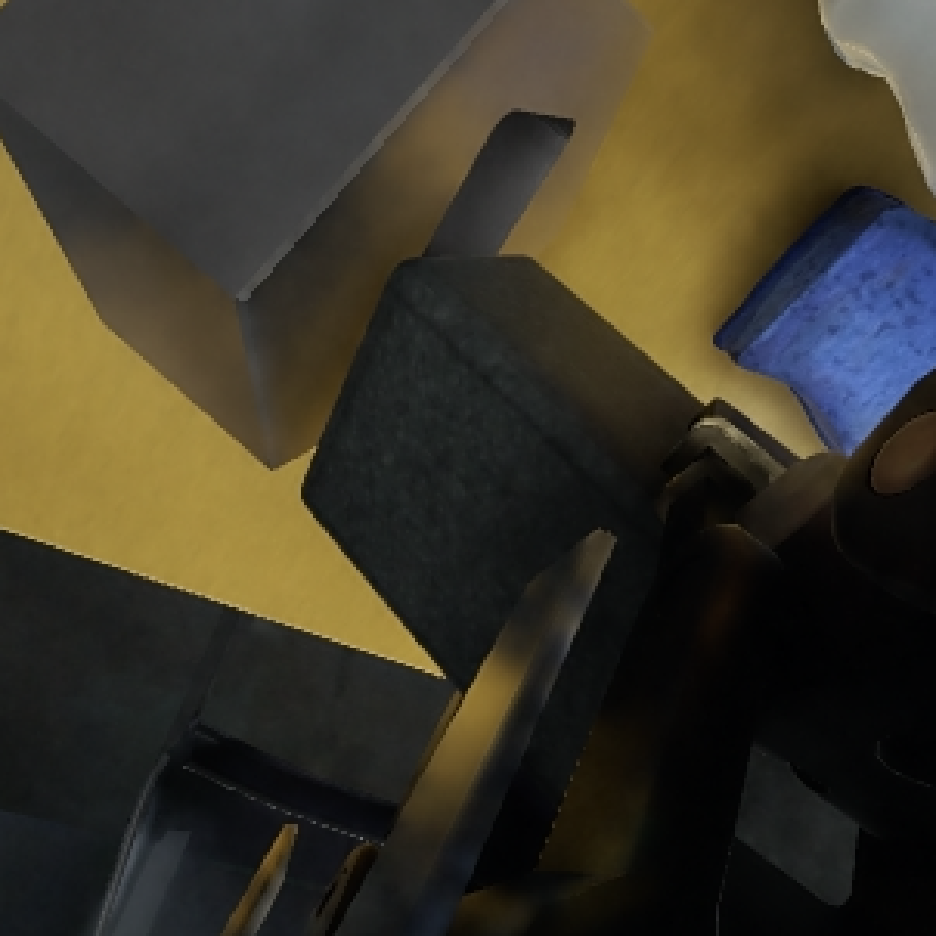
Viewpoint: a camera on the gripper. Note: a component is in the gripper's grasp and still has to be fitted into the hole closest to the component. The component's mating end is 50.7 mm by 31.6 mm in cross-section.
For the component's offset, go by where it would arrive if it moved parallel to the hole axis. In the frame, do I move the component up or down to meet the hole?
up
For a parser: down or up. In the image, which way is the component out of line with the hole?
down
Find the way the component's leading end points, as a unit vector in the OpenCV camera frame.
[-0.69, -0.66, 0.29]
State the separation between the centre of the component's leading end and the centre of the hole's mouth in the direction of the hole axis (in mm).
6.3
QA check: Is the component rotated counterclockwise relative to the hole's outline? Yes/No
Yes
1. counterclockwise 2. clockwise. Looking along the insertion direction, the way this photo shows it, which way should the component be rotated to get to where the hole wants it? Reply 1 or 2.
2
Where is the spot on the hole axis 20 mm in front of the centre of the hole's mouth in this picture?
(555, 321)
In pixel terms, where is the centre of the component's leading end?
(406, 370)
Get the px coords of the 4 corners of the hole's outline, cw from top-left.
(506, 104), (581, 121), (445, 336), (350, 380)
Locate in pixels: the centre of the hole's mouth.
(468, 248)
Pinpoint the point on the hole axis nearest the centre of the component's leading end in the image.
(495, 271)
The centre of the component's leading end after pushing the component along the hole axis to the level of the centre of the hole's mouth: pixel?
(378, 346)
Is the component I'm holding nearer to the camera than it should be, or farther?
It's nearer than it should be.
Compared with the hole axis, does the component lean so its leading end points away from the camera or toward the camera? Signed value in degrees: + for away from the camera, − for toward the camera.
14
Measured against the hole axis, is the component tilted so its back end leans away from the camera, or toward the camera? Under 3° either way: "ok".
Toward
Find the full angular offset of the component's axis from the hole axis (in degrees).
15
